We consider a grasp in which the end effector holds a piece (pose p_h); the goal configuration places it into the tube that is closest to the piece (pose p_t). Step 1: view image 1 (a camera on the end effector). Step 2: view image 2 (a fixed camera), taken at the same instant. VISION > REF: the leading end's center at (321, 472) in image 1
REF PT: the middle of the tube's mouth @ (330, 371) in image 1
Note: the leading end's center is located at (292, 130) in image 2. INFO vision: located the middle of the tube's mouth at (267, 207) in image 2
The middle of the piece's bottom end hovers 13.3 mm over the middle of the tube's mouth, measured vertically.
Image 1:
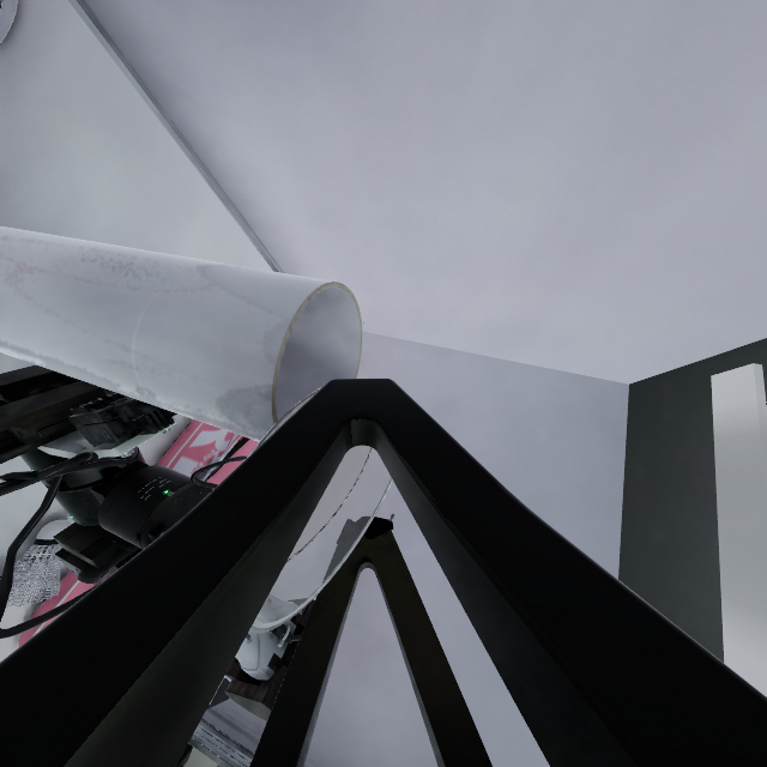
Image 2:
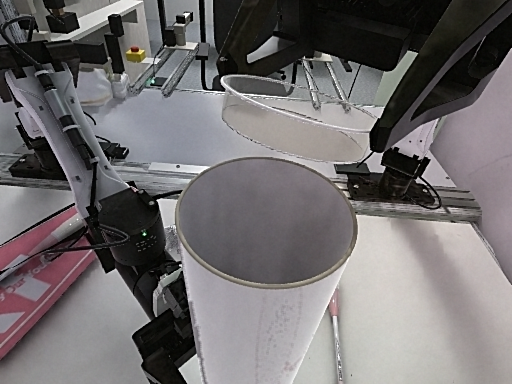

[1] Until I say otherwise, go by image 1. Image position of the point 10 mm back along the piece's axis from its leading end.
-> (346, 489)
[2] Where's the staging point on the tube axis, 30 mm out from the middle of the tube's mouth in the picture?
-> (405, 390)
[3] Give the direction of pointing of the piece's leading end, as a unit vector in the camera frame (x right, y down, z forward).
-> [-0.83, -0.36, 0.42]
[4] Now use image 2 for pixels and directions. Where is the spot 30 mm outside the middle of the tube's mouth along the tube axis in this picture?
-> (276, 134)
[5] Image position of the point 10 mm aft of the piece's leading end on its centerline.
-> (300, 106)
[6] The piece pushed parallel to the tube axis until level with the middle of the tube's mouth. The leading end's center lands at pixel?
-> (288, 156)
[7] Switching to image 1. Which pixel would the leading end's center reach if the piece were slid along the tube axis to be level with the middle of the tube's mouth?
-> (284, 459)
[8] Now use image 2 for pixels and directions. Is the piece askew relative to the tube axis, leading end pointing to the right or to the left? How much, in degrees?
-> 8.2° left
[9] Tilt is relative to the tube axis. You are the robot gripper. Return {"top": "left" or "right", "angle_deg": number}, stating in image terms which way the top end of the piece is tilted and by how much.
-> {"top": "right", "angle_deg": 8.2}
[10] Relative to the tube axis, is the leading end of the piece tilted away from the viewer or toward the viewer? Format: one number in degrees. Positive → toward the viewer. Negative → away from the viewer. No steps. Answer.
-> 12.6
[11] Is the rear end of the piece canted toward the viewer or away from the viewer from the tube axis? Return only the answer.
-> Away
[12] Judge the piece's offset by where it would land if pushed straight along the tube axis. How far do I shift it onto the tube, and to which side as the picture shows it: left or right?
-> 5.2 mm to the left
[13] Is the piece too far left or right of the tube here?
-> right
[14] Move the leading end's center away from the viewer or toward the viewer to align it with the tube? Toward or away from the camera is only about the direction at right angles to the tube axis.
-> Toward
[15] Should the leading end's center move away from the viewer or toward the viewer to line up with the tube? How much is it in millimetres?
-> 34.8 mm toward
